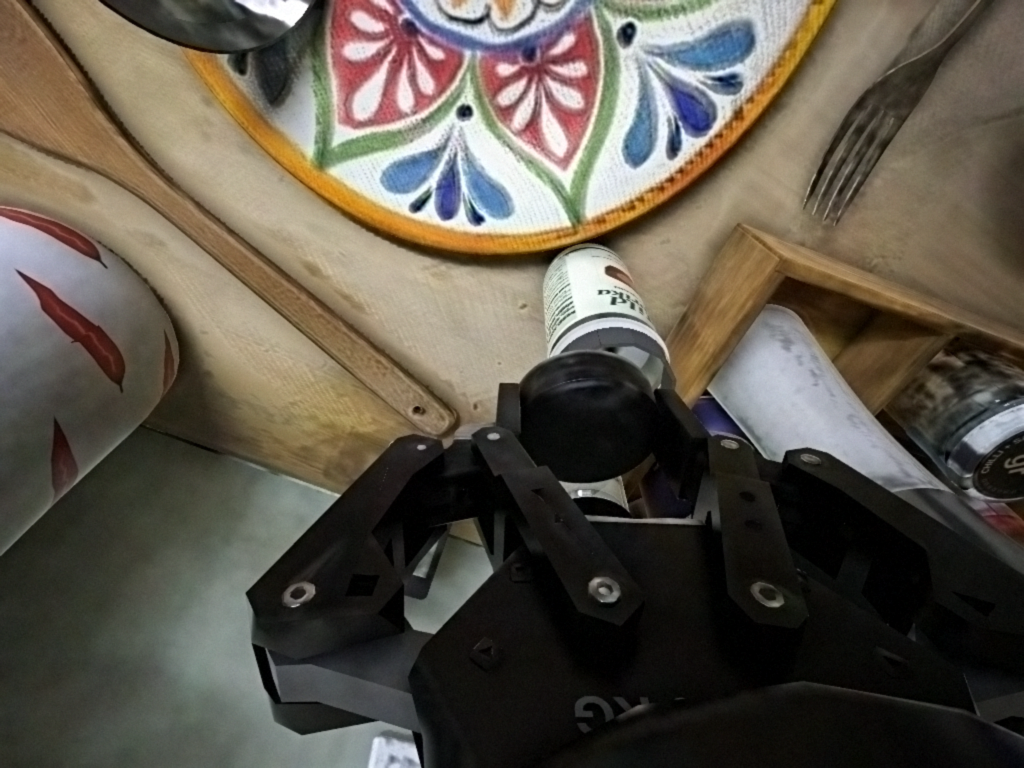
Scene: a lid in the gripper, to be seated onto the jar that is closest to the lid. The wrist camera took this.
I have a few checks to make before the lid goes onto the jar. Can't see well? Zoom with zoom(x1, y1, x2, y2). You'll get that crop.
zoom(400, 170, 750, 520)
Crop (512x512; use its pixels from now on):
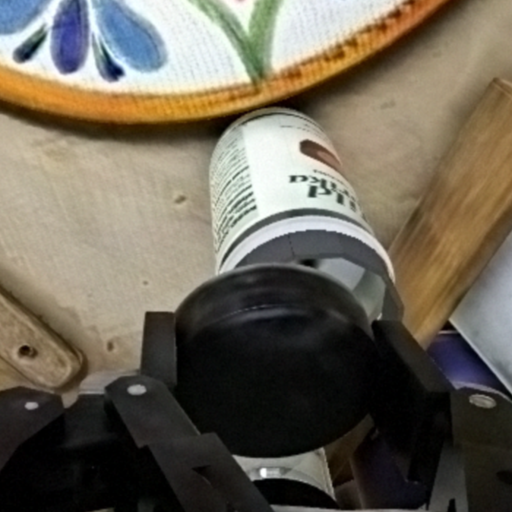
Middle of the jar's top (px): [312, 329]
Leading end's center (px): [266, 345]
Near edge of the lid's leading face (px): [246, 264]
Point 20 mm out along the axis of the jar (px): [326, 381]
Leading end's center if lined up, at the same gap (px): [314, 335]
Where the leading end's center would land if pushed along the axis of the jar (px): [265, 339]
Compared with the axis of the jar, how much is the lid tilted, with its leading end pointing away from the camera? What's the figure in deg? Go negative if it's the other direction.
-3.7
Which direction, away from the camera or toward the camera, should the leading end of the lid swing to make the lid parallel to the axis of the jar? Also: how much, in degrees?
Away, 3.7°
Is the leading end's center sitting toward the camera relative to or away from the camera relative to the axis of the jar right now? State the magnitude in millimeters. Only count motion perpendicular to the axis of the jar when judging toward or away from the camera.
0 mm
